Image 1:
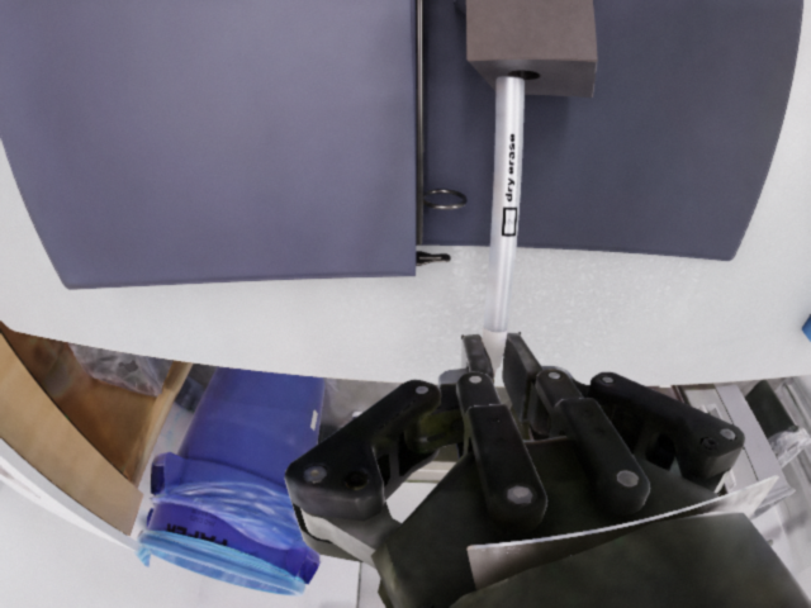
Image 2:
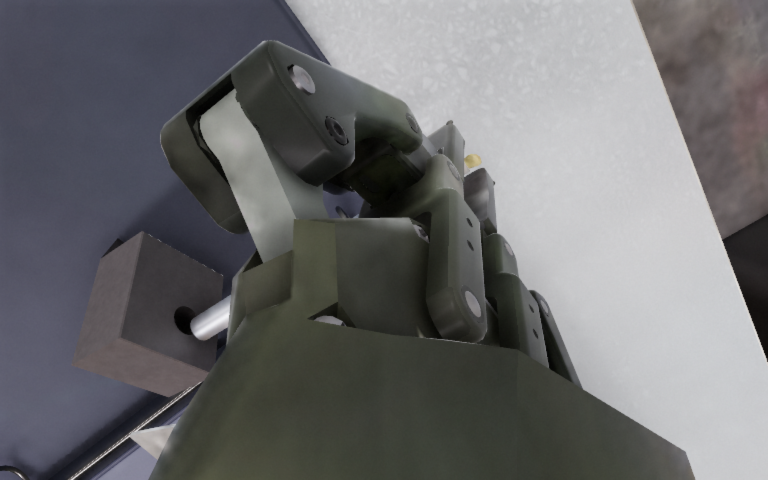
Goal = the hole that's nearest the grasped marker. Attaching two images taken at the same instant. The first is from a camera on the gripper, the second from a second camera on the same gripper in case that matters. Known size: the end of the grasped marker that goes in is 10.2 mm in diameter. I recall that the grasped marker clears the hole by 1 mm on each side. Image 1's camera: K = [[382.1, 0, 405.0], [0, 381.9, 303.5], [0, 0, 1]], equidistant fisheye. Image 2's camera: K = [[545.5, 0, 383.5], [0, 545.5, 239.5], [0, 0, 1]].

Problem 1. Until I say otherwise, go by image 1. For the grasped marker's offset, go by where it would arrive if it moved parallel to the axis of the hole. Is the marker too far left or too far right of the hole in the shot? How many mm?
Left, 5 mm

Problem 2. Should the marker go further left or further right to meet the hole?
right

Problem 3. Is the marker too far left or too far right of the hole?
left

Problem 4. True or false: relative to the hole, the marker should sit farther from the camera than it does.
True

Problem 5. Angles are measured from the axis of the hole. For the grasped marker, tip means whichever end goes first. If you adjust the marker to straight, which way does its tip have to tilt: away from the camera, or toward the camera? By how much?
Away from the camera, 7 degrees

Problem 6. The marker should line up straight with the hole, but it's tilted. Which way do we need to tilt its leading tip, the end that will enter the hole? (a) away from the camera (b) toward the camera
a
